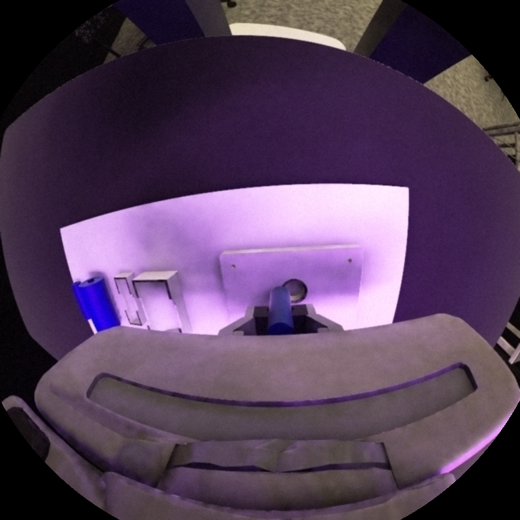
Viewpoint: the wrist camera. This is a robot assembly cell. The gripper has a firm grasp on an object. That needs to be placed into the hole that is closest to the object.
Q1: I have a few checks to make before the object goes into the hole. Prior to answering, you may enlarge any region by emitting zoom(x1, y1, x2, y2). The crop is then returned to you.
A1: zoom(250, 270, 350, 370)
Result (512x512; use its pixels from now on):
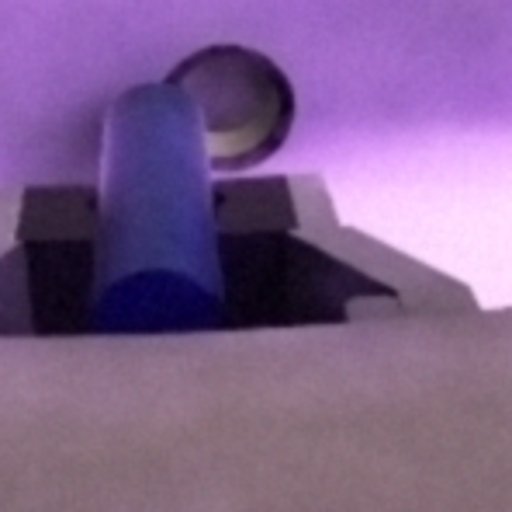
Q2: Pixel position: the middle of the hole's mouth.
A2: (224, 110)
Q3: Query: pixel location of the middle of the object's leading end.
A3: (154, 126)
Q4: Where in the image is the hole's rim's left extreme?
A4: (169, 115)
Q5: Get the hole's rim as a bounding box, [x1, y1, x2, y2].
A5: [169, 59, 279, 158]
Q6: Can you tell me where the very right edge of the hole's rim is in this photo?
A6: (279, 104)
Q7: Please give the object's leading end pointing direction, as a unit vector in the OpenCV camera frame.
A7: [0.08, -0.31, 0.95]
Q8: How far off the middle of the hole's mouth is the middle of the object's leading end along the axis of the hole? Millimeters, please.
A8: 0 mm
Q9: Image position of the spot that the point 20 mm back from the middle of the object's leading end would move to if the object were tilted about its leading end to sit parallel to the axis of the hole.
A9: (155, 193)
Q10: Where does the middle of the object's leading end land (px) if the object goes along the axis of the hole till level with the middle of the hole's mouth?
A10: (154, 125)
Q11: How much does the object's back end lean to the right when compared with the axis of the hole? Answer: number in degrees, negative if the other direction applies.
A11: 0
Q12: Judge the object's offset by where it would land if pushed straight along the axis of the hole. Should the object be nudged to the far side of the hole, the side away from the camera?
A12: No
